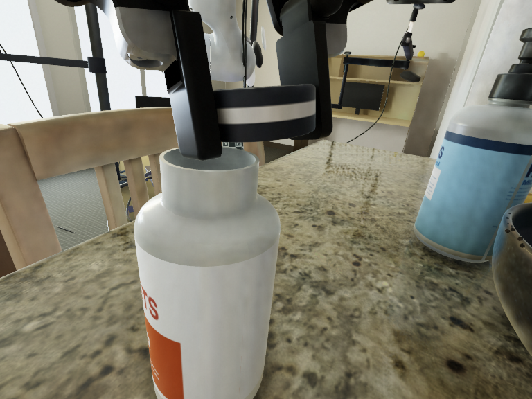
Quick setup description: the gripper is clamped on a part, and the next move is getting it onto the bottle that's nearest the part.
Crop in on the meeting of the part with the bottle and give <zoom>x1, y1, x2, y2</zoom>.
<zoom>120, 0, 390, 270</zoom>
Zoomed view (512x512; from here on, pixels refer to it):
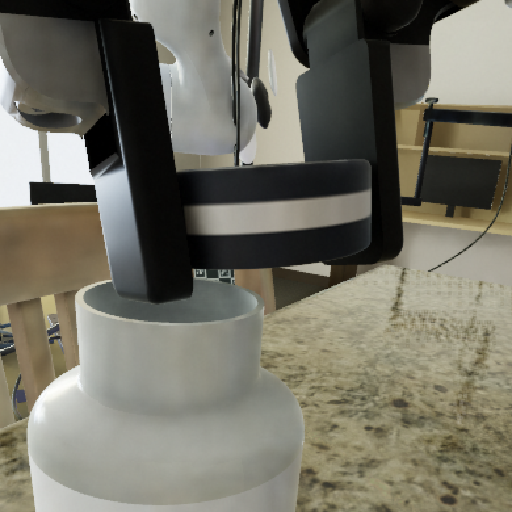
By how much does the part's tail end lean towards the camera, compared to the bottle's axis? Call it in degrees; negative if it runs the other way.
-1
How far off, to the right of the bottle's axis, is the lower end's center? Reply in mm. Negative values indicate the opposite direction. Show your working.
Lower end at [263, 248], bottle at [173, 296]
Gap along the axis ≈ 7.5 mm
Pushed straight on, it lands at [260, 288]
Its miss has a component of 86.5 px to the right
Scale that way ≈ 5.5 px/mm
Offset = 86.5 / 5.5 = 15.7 mm
So: 15.7
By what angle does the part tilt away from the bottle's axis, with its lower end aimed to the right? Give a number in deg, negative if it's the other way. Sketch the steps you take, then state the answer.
Lower end at [263, 248]
10 mm back along its center line: [259, 192]
If it were straight, that would be at [267, 192]
The difference has a component of 7.7 px to the left
At about 5.55 px/mm, that's 7.7 / 5.55 = 1.4 mm
Its tail end leans asin(1.4 / 10) = 8° that way, so its lower end points to the right
So: 8
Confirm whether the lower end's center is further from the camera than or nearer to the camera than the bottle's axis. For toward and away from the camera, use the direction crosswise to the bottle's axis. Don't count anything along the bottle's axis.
further
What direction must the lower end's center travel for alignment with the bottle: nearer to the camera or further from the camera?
nearer
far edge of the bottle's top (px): [180, 276]
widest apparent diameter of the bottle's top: 189 px
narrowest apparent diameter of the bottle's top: 49 px
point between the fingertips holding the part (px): [269, 279]
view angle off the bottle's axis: 75°
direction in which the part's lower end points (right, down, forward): [0.06, 0.92, 0.39]
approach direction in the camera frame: [-0.08, 0.91, 0.40]
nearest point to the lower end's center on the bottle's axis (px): [173, 252]
